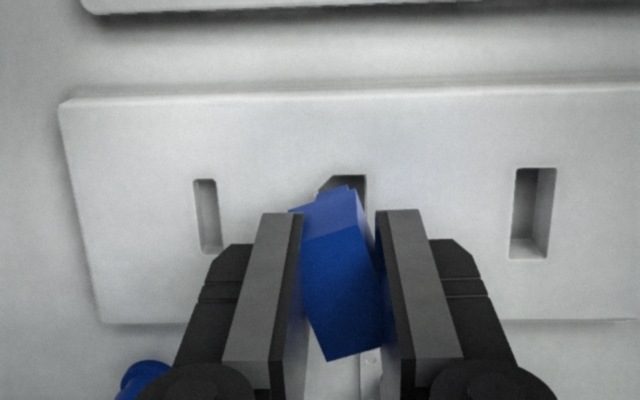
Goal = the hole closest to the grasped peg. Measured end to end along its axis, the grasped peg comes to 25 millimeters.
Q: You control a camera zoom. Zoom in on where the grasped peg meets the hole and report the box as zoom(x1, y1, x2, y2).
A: zoom(260, 130, 460, 330)
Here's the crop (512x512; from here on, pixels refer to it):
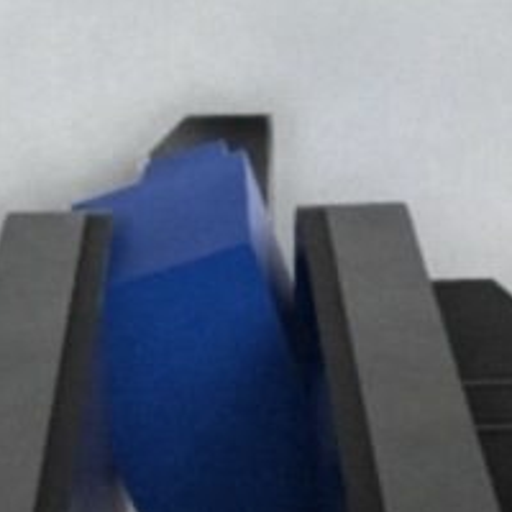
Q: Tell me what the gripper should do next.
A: It's lined up and straight, so push it straight in.
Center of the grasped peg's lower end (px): (207, 253)
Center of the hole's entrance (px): (207, 229)
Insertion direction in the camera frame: [0.04, -0.37, 0.93]
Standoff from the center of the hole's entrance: 5 mm
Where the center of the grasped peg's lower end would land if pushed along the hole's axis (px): (208, 227)
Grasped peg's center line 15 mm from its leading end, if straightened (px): (205, 348)
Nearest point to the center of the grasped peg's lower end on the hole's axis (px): (206, 255)
